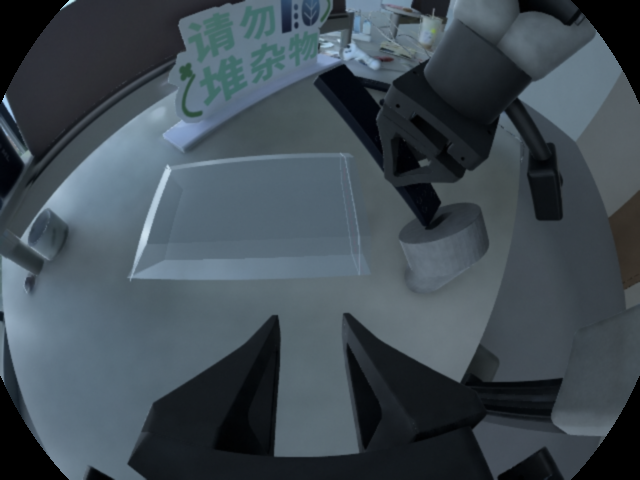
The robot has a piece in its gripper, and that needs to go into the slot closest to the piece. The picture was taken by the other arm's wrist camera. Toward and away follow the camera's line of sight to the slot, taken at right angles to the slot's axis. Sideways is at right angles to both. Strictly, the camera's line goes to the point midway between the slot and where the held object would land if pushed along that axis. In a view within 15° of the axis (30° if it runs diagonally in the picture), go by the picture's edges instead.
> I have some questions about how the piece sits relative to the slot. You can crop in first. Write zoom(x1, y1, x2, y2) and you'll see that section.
zoom(360, 70, 570, 280)
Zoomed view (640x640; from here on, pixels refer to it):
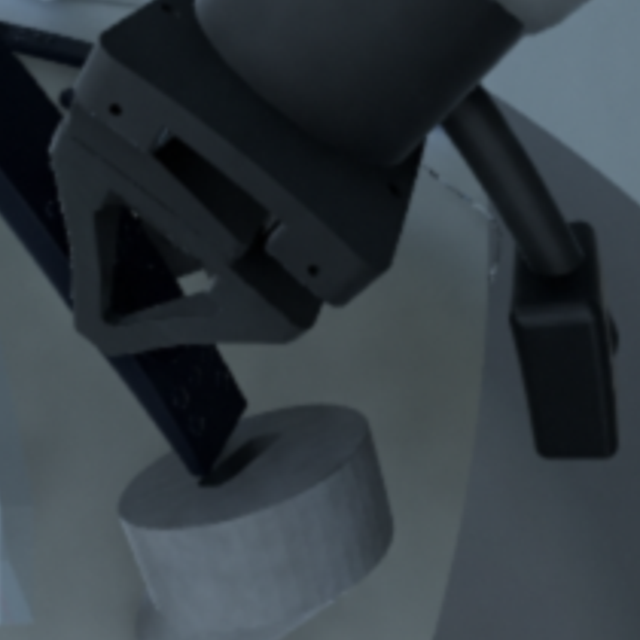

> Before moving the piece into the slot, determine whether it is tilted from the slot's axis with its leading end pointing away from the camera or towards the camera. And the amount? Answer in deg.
Away, 12 degrees

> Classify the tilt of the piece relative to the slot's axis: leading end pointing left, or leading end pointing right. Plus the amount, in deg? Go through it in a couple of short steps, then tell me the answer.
Leading end at [219, 441]
50 mm back along its center line: [145, 320]
If it were straight, that would be at [164, 303]
The difference has a component of 23.6 px left
At about 3.04 px/mm, that's 23.6 / 3.04 = 7.8 mm
Its rear end leans asin(7.8 / 50) = 9° that way, so its leading end points right
Answer: Right, 9 degrees

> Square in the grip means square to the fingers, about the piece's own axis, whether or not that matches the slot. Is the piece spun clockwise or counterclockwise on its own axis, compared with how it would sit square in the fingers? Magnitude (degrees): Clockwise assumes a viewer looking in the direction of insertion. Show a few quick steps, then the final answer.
Across its leading end, its midline runs from [209, 442] to [230, 439]
Square in the fingers, that would run from [209, 442] to [230, 439]
So it's rolled about 0°
Answer: 0 degrees

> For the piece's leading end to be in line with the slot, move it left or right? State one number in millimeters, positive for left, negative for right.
-4.6

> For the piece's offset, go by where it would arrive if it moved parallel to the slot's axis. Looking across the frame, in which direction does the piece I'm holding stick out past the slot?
To the left.
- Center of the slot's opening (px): [240, 459]
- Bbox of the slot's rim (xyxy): [198, 432, 279, 487]
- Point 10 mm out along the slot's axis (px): [230, 431]
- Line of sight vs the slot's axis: 71 degrees
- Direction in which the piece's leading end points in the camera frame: [0.64, 0.71, 0.30]
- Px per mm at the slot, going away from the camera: 1.0
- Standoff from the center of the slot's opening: 6.4 mm
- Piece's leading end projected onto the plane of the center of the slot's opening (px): [225, 458]
